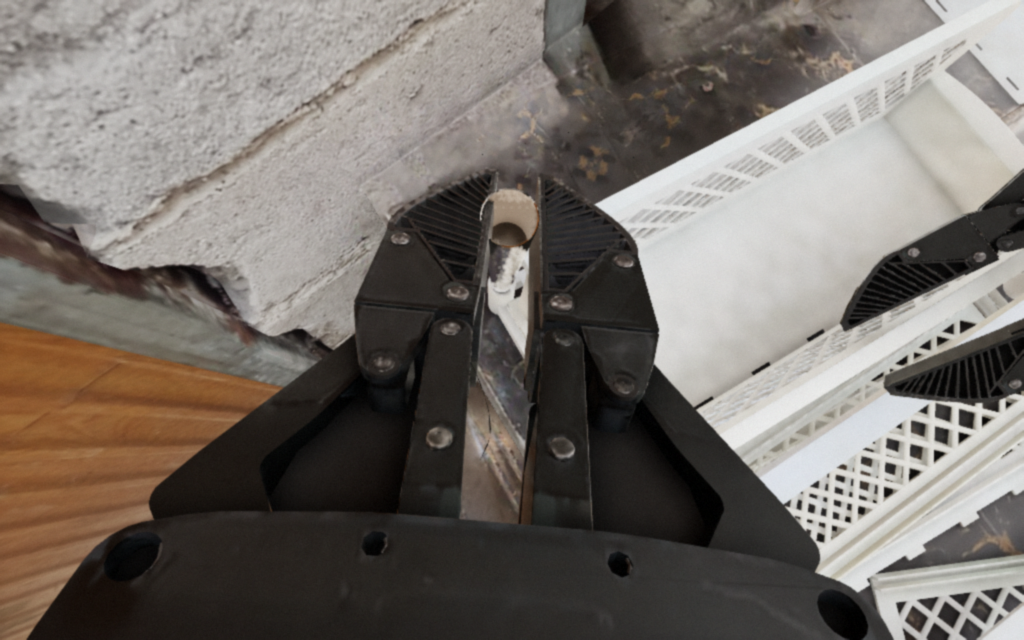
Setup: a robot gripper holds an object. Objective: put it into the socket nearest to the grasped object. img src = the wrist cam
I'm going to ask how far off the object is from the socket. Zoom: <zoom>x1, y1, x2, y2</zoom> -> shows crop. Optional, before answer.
<zoom>450, 230, 550, 330</zoom>
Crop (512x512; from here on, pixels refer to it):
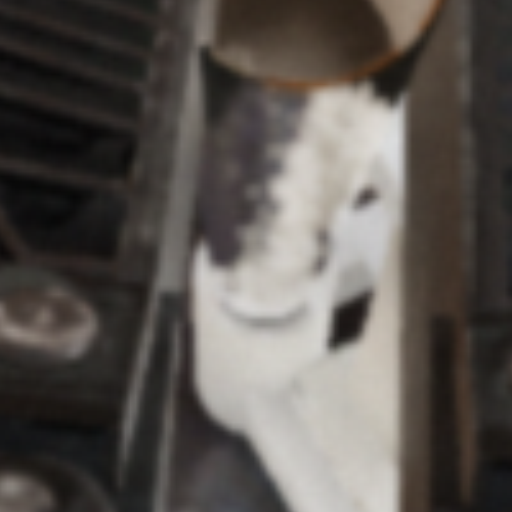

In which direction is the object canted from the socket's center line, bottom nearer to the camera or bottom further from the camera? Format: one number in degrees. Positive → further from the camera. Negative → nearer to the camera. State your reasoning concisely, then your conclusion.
If it were straight, the object would be seen about 18° from end-on
It's seen about 4° from end-on
Its rear end leans 18 - 4 = 14° nearer to the camera, so its bottom points further from the camera
Final answer: 14

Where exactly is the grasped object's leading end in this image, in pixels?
[265, 262]

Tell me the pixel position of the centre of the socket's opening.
[264, 273]

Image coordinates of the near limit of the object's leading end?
[262, 318]

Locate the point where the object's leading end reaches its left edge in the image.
[209, 259]

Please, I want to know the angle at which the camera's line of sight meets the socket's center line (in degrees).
18

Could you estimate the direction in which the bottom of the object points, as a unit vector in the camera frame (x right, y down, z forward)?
[-0.03, -0.01, 1.00]
